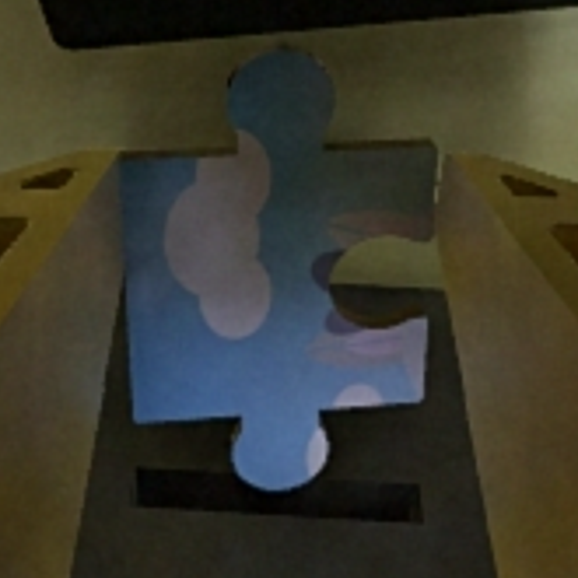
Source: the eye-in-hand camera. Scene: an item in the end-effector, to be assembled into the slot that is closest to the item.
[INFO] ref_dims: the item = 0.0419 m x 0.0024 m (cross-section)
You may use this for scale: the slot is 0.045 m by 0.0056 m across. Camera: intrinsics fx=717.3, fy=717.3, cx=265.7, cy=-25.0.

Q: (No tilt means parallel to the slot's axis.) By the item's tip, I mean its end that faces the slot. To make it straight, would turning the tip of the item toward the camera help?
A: No

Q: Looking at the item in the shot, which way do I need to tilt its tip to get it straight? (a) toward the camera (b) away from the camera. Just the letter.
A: b

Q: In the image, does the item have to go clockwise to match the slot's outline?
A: Yes.

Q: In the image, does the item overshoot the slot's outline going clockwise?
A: No.

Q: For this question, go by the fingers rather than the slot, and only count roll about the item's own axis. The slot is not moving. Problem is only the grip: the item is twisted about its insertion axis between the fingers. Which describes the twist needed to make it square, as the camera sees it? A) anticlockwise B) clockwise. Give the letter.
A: B

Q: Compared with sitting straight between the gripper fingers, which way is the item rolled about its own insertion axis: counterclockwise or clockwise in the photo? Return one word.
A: counterclockwise

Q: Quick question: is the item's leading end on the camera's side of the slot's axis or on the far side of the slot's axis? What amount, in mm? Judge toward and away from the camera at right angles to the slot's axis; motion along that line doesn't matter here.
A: camera's side, 0.4 mm

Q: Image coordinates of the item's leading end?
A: (279, 481)

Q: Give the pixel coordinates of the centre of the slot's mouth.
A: (276, 495)

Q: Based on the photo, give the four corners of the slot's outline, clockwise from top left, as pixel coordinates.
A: (135, 466), (418, 483), (424, 524), (128, 506)

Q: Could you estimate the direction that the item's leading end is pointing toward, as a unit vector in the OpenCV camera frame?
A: [0.00, 0.97, 0.26]

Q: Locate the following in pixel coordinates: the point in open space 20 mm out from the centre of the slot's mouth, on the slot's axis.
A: (283, 420)

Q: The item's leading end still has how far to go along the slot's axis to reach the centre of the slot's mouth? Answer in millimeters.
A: 4.7 mm

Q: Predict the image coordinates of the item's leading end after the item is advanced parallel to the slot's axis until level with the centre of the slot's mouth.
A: (277, 498)
